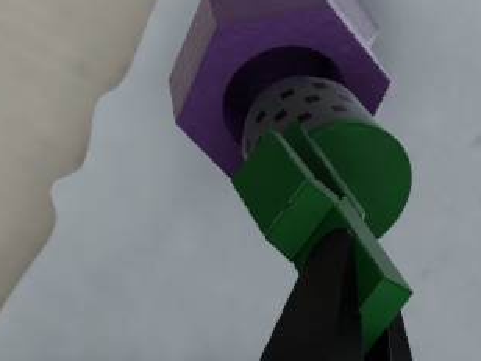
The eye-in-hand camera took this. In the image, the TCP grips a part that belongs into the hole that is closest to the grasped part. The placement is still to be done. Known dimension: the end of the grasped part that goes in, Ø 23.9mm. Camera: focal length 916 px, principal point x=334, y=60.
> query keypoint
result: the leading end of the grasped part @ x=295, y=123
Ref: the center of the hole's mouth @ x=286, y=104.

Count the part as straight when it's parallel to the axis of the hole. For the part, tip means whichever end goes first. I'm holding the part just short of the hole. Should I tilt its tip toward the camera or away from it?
Toward the camera.
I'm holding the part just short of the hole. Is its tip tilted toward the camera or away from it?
Away from the camera.
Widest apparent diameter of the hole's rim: 128 px
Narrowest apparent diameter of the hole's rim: 110 px
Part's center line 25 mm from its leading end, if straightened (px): x=323, y=196
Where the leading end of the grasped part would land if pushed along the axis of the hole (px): x=290, y=111
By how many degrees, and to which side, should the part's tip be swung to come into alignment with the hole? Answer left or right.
7 degrees, right
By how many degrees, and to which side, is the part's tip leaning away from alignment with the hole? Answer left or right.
7 degrees, left
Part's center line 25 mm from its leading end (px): x=338, y=185
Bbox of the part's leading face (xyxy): [242, 73, 346, 172]
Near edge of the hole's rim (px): x=265, y=50
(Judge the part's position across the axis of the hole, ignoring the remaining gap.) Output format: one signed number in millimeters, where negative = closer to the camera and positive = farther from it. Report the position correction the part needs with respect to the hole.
-2.0
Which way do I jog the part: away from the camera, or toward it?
toward
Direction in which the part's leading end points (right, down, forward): [-0.33, -0.36, 0.88]
